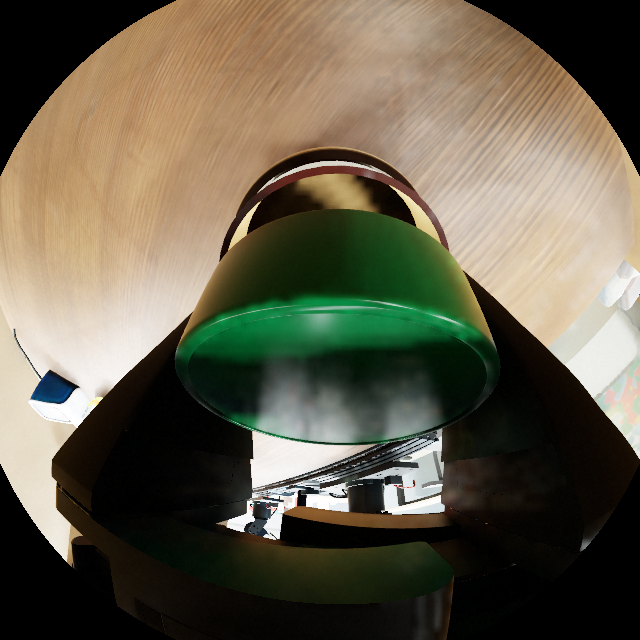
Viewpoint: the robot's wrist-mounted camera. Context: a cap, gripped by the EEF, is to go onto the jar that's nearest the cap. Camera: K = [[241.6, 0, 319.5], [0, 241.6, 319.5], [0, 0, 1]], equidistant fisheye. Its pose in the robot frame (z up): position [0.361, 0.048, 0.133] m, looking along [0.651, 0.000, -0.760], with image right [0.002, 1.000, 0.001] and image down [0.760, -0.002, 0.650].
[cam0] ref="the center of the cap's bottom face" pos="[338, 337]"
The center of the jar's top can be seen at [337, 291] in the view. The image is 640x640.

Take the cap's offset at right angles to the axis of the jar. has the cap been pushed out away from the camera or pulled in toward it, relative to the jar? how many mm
pushed out away from the camera, 10.1 mm
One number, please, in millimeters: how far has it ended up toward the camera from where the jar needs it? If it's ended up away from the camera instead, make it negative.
-10.1 mm
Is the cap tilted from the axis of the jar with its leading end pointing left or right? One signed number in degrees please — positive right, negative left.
5
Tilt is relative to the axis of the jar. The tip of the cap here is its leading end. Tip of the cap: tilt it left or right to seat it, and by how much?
Left by 5°
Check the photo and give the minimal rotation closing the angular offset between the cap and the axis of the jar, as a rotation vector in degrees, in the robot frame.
[-4, -8, 0]
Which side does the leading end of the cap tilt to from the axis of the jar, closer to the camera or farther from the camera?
closer
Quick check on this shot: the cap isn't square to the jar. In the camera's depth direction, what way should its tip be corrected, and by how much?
Away from the camera, 8°
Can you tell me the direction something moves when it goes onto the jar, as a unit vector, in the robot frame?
[0.00, 0.00, -1.00]
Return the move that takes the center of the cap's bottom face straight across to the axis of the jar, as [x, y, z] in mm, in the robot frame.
[-10.1, -0.4, 0.0]
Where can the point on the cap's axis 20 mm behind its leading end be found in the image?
[335, 413]
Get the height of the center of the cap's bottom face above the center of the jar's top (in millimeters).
5.7 mm
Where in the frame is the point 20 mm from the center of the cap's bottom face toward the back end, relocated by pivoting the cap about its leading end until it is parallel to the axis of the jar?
[343, 407]
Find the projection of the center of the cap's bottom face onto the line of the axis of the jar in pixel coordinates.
[338, 305]
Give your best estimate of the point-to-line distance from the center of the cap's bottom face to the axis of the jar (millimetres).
10.1 mm
